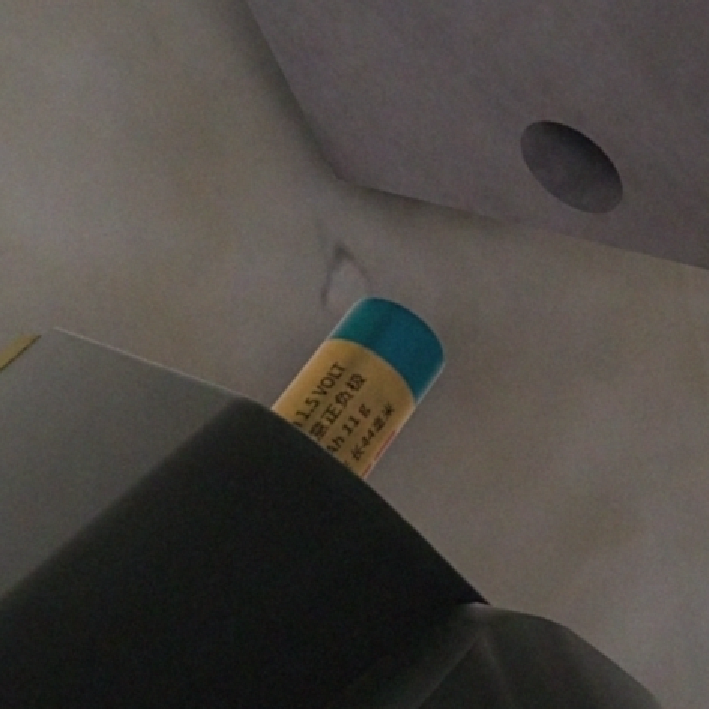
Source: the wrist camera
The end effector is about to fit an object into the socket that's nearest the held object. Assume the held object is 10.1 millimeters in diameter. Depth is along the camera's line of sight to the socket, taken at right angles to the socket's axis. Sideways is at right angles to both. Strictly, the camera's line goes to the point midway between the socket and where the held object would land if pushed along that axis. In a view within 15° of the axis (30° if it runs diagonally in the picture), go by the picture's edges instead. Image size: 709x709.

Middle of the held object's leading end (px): [402, 331]
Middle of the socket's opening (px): [570, 168]
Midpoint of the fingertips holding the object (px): [173, 624]
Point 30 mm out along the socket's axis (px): [392, 382]
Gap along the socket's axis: 25 mm

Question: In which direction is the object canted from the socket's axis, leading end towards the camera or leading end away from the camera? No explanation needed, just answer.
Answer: Away

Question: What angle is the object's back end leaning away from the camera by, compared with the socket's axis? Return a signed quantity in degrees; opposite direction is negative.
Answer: -5

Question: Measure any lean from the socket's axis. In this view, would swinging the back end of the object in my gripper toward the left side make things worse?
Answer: No

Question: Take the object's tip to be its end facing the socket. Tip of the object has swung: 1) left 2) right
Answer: 1

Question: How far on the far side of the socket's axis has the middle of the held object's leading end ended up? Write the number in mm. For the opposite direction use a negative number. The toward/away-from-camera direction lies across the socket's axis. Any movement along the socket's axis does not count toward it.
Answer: +1

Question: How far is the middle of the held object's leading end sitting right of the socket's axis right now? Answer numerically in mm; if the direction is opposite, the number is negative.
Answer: -2

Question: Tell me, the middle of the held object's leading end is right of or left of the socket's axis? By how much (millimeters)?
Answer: Left, 2 mm
